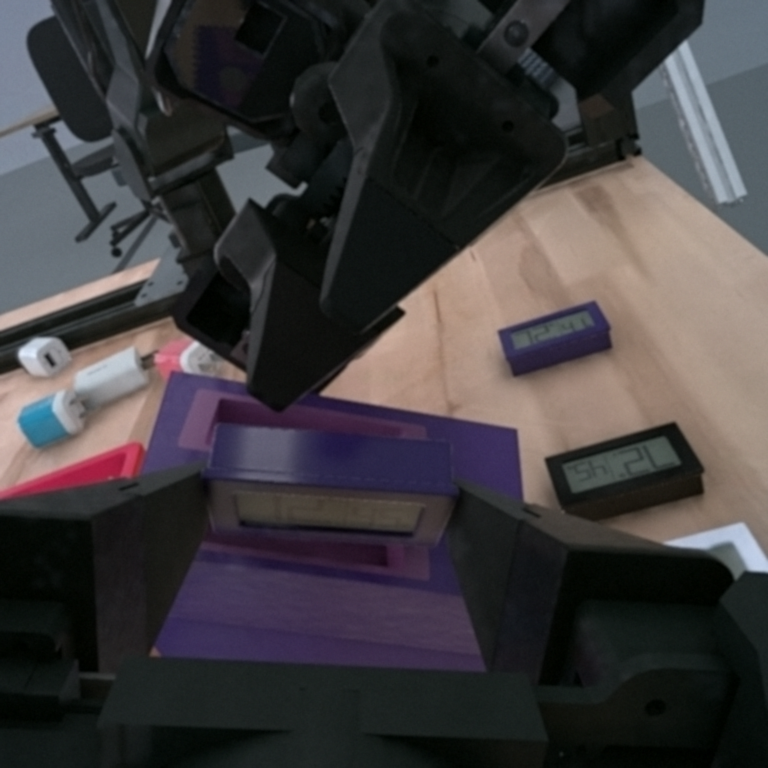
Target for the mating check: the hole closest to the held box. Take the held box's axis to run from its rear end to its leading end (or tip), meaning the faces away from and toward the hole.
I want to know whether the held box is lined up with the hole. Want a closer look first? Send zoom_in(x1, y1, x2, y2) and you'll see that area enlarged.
zoom_in(40, 280, 490, 730)
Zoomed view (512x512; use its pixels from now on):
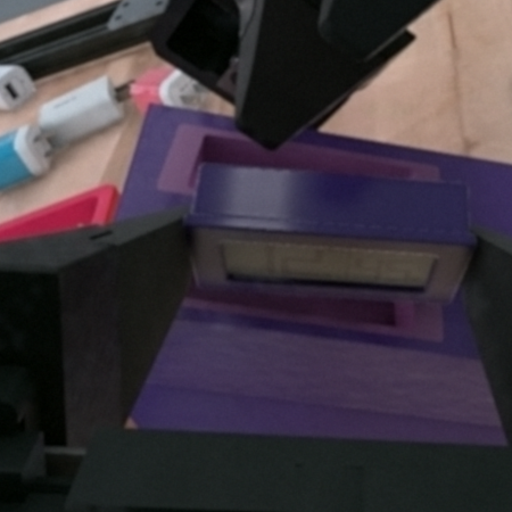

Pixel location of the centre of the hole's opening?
(294, 279)

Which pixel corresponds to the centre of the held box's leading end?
(327, 267)

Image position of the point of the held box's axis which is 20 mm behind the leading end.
(331, 229)

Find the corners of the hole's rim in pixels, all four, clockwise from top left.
(176, 229), (415, 265), (413, 329), (160, 294)

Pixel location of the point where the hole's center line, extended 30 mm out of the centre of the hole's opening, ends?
(311, 213)

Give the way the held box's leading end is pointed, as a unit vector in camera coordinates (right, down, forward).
[-0.10, 0.55, 0.83]

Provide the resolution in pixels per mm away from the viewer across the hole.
3.7

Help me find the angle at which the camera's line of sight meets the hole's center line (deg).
28.5

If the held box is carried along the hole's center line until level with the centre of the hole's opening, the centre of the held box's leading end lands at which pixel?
(320, 289)

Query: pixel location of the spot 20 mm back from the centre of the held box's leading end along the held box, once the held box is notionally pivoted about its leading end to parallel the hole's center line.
(341, 222)

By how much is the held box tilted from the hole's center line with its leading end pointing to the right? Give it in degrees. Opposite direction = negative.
5.1

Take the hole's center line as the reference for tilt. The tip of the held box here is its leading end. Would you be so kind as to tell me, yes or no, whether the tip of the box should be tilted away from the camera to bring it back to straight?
No

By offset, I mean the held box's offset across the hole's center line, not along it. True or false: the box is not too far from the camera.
True

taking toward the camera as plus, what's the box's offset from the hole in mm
+0.7 mm

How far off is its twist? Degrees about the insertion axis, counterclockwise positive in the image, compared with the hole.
+1.9

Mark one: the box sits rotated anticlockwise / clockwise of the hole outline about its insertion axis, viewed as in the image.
anticlockwise

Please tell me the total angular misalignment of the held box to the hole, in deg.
8.4
